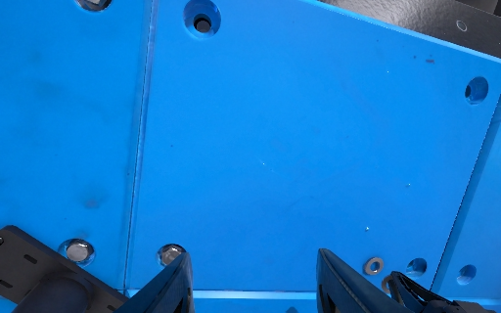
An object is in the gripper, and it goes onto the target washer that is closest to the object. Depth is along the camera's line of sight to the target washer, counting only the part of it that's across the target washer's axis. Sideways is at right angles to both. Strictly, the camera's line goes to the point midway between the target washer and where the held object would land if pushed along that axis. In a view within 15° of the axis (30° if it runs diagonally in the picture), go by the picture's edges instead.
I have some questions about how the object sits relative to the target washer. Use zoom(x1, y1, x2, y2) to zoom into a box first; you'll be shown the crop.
zoom(320, 213, 420, 313)
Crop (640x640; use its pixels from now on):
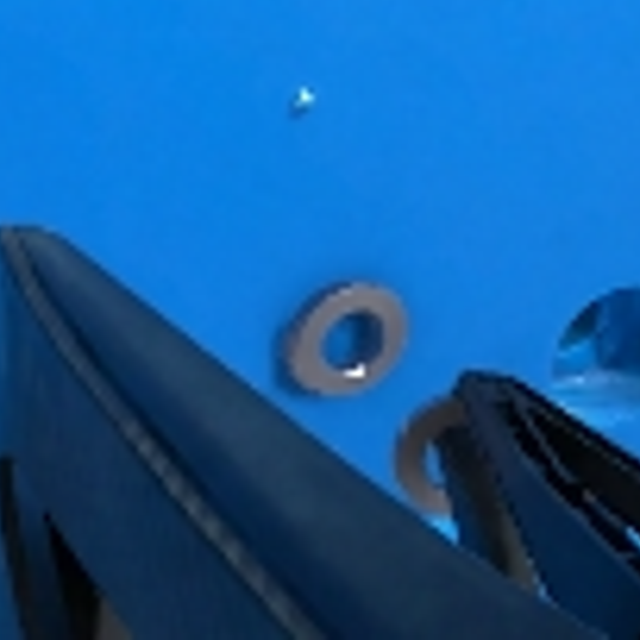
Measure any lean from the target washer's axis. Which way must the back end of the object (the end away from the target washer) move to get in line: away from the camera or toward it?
Away from the camera
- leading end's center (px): [458, 451]
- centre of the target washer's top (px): [354, 342]
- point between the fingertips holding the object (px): [471, 411]
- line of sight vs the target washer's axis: 51.2°
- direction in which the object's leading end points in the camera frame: [-0.02, -0.15, 0.99]
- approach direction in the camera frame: [-0.19, -0.21, 0.96]
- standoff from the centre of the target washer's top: 33.9 mm
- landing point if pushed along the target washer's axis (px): [352, 350]
